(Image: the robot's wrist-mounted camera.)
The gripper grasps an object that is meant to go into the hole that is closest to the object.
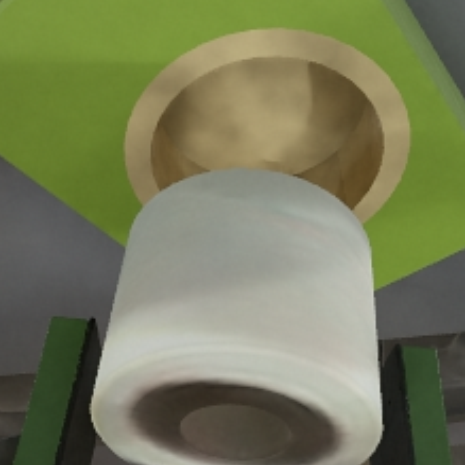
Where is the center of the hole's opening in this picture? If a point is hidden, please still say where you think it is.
(267, 162)
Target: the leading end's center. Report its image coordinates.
(248, 262)
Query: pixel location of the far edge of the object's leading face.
(254, 336)
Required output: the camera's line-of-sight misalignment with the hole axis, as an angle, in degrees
40°
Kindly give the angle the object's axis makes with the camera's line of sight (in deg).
47°
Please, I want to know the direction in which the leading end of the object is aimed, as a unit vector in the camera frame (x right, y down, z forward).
[0.07, -0.80, 0.60]
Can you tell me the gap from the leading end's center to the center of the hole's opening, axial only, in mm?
36.4 mm
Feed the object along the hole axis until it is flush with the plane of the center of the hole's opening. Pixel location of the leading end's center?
(243, 160)
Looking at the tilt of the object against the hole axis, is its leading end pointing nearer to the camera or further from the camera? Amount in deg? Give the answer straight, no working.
further, 2°
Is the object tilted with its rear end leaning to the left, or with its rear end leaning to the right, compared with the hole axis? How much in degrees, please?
left, 5°
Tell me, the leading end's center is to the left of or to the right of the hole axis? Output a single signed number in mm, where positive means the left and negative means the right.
6.4
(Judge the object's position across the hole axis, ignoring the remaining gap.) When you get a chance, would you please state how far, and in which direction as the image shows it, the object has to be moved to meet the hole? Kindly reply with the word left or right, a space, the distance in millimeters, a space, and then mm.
right 6.4 mm
